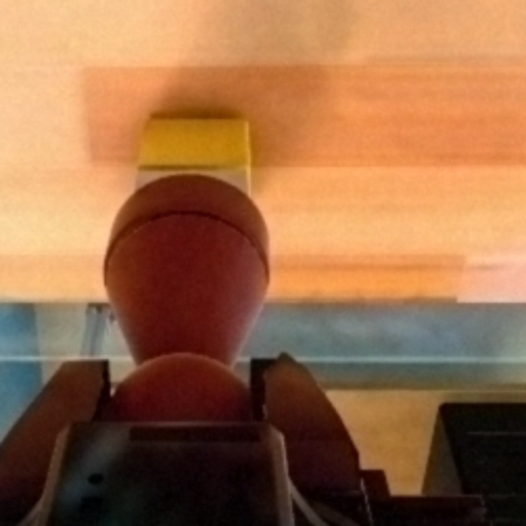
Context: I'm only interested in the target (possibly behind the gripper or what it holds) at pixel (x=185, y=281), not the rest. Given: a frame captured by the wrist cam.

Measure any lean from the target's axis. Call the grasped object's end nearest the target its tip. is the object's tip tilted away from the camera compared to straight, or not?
yes
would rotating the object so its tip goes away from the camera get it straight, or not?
no
